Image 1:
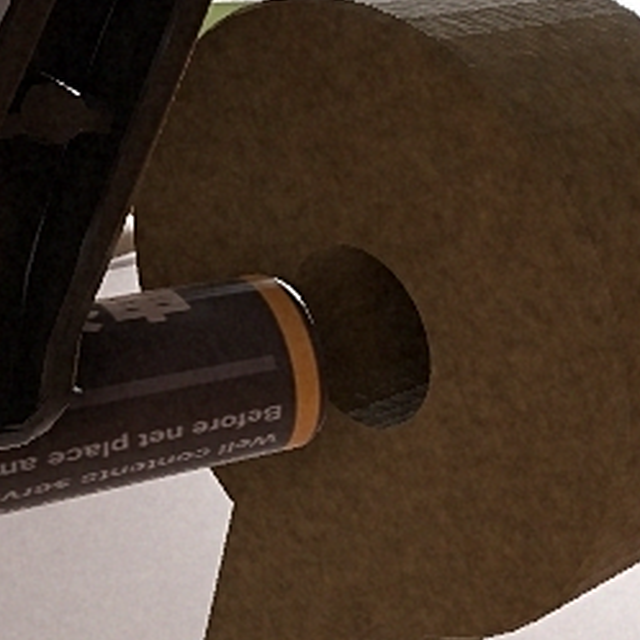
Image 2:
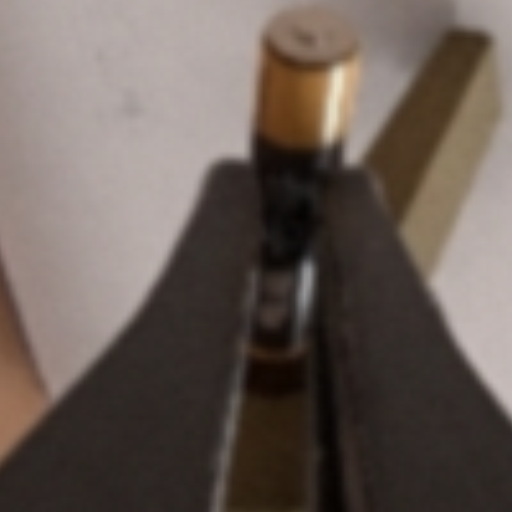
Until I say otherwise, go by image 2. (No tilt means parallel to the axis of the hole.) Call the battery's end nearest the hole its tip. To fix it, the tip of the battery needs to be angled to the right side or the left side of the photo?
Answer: It needs to be angled to the right side.

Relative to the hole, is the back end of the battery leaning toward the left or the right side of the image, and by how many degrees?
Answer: Toward the right side, 14 degrees

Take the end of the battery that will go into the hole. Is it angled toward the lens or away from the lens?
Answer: Away from the lens

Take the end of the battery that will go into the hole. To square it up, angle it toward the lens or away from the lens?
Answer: Toward the lens
